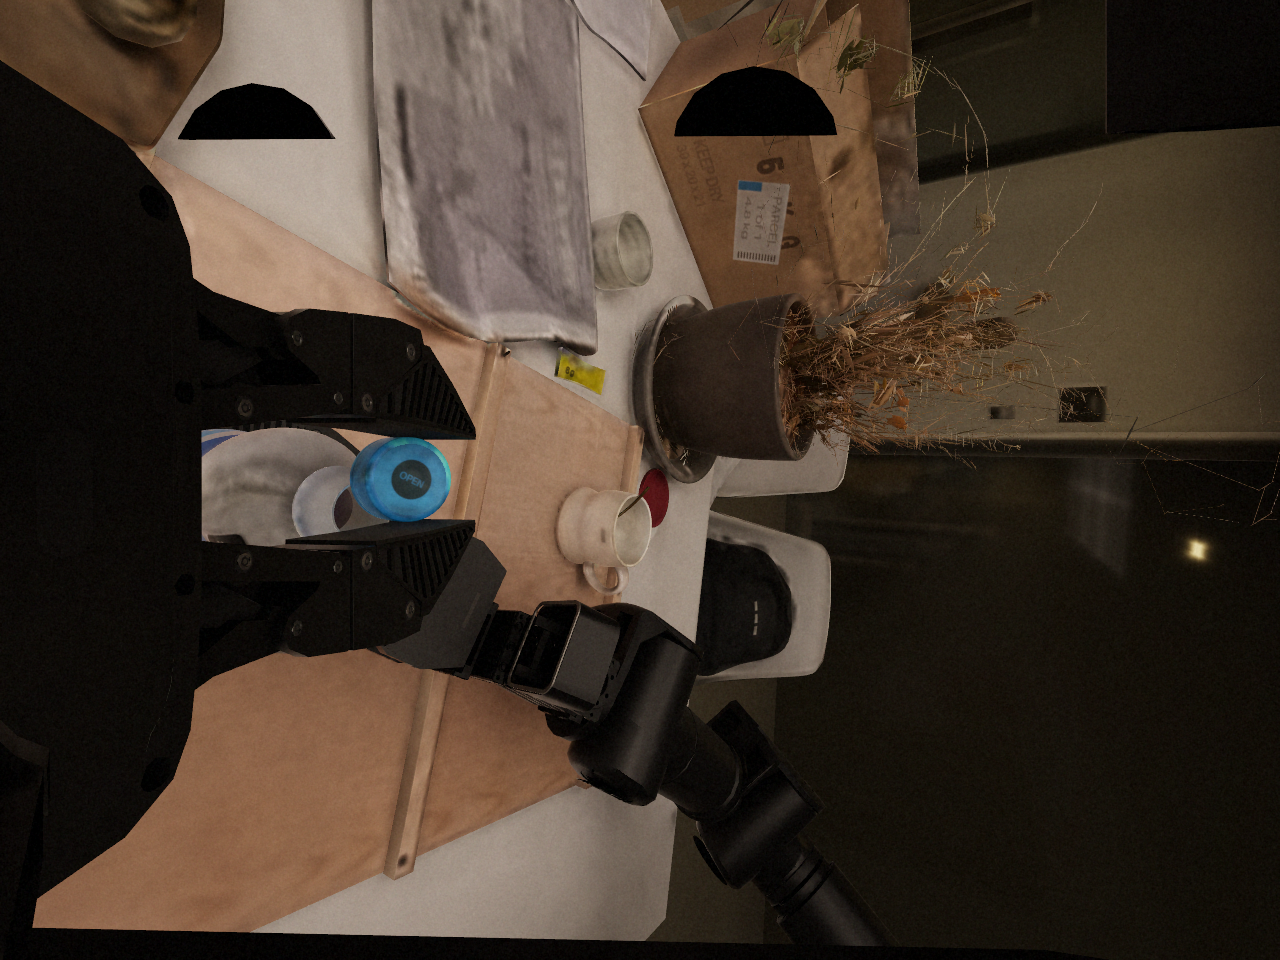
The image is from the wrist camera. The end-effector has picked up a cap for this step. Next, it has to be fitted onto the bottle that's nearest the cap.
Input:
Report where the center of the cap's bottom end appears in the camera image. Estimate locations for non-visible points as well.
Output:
x=394, y=478

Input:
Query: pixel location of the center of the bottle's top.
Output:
x=362, y=511

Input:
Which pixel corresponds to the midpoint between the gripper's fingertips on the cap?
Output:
x=440, y=479

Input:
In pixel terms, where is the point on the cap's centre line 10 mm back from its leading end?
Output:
x=404, y=479

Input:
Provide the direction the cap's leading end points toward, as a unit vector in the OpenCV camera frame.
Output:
[-0.69, -0.02, 0.72]

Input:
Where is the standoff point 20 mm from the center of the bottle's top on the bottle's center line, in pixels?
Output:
x=395, y=515

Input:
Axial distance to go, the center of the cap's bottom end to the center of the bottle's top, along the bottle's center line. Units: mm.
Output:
11.6 mm

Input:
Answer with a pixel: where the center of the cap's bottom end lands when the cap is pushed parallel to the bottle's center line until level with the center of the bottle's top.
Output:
x=375, y=477

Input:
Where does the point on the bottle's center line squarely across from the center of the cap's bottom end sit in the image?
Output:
x=381, y=513

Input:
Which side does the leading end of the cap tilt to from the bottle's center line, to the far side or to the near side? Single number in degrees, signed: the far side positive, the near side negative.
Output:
15.6

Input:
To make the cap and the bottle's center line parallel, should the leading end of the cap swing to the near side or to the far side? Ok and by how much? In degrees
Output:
Near side, 15.6°

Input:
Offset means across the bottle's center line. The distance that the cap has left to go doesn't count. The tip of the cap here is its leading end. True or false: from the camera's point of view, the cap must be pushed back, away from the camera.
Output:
False
